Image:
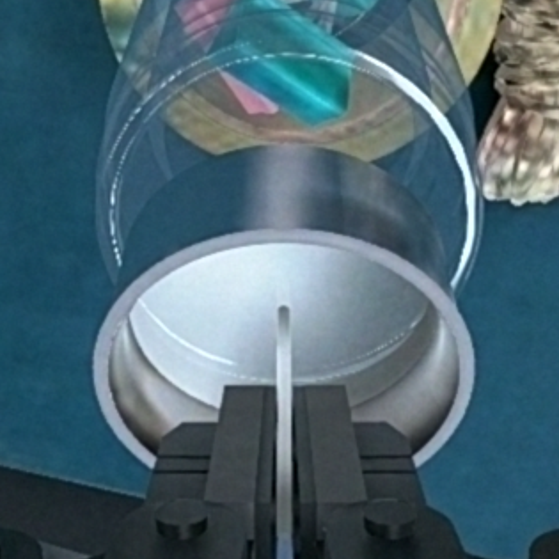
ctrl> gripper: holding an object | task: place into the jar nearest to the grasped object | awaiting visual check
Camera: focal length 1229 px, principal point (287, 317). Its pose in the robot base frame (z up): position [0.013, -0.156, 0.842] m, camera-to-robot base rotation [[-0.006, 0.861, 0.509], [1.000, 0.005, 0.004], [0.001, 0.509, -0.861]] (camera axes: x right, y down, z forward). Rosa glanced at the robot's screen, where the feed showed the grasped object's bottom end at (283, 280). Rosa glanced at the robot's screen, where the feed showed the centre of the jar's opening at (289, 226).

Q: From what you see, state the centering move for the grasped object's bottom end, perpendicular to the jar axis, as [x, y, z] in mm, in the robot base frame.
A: [-0.5, 0.9, 0.0]

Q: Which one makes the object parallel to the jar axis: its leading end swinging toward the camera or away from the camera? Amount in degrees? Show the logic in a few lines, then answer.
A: Leading end at (283, 280)
30 mm back along its center line: (284, 428)
If it were straight, that would be at (283, 395)
The difference has a component of 35.4 px away from the camera
At about 6.47 px/mm, that's 35.4 / 6.47 = 5.5 mm
Its tail end leans asin(5.5 / 30) = 11° that way, so its leading end points toward the camera
Final answer: away, 11°

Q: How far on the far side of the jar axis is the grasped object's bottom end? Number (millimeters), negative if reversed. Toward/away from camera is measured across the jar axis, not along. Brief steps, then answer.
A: Leading end at (283, 280), jar at (289, 226)
Gap along the axis ≈ 16.6 mm
Pushed straight in, it lands at (283, 229)
Its miss has a component of 2.8 px away from the camera
Scale that way ≈ 5.68 px/mm
Offset = 2.8 / 5.68 = 0.5 mm
Final answer: 0.5

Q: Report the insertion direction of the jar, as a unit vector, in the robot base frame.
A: [0.00, 0.00, -1.00]

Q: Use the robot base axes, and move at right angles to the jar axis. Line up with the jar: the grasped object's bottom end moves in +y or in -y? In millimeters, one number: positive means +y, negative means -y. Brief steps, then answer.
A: Move right ≈ 1.0 mm, along [-0.01, 1.00, 0.00]
Move away from the camera ≈ -0.5 mm, along [1.00, 0.01, 0.00]
y: 1.0 × 1.0 + -0.5 × 0.01 = 1.0 mm
Final answer: 1.0
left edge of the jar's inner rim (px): (117, 226)
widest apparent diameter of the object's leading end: 325 px
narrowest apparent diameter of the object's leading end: 250 px
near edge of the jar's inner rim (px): (289, 59)
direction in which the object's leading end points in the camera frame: [0.00, -0.66, 0.75]
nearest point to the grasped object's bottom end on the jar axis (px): (290, 277)
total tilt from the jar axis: 11°
